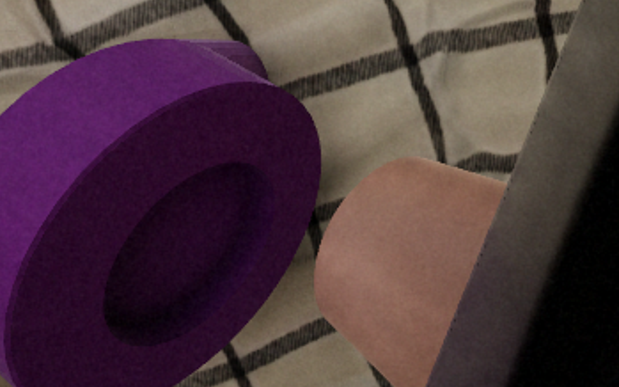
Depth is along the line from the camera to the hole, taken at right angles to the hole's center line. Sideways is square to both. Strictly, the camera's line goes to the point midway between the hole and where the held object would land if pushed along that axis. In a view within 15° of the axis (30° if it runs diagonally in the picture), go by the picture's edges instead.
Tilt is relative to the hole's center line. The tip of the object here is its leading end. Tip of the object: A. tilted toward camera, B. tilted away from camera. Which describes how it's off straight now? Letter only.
B
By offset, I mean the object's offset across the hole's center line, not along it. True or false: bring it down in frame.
True
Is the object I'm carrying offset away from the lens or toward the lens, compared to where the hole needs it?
It's offset away from the lens.
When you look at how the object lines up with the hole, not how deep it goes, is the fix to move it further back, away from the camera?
No
